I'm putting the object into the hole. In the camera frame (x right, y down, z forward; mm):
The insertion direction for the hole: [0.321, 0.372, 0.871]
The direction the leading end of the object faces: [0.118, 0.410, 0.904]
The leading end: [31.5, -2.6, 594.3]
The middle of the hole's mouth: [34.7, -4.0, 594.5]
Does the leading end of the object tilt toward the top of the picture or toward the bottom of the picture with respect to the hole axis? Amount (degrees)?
1° down
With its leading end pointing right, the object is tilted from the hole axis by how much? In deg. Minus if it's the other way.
-12
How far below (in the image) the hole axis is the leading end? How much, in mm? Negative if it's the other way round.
1.3
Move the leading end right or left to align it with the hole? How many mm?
3.1 mm right
